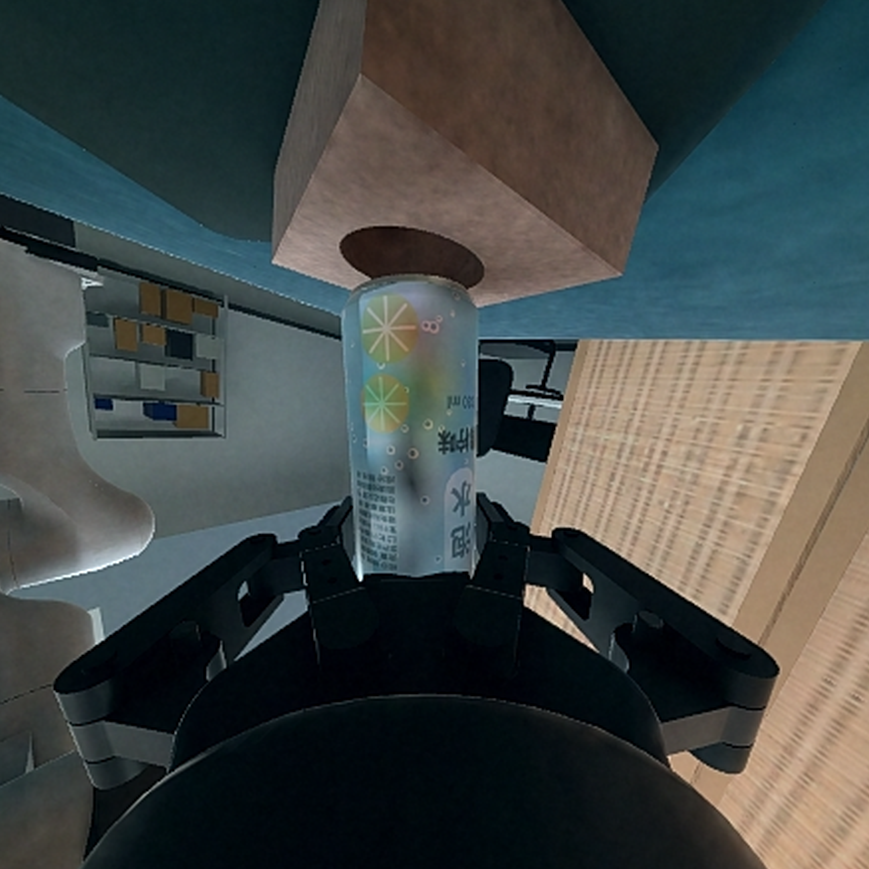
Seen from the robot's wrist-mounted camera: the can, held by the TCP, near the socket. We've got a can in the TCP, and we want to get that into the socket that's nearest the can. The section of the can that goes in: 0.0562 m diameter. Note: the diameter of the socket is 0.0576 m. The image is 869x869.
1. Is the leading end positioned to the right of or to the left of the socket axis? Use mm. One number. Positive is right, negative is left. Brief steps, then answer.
Leading end at (409, 298), socket at (412, 266)
Gap along the axis ≈ 11.7 mm
Pushed straight in, it lands at (413, 267)
Its miss has a component of 1.1 px right
Scale that way ≈ 2.53 px/mm
Offset = 1.1 / 2.53 = 0.4 mm
So: 0.4

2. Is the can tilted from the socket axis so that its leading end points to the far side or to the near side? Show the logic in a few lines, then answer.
If it were straight, the can would be seen about 75° from end-on
It's seen about 72° from end-on
Its back end leans 75 - 72 = 3° to the near side, so its leading end points to the far side
So: far side
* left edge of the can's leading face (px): (348, 298)
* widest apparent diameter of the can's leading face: 121 px
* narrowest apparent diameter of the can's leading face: 44 px
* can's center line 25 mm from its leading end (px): (410, 363)
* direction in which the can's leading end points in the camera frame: [-0.01, -0.98, -0.19]
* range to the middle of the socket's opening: 14.1 cm
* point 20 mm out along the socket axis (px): (405, 320)
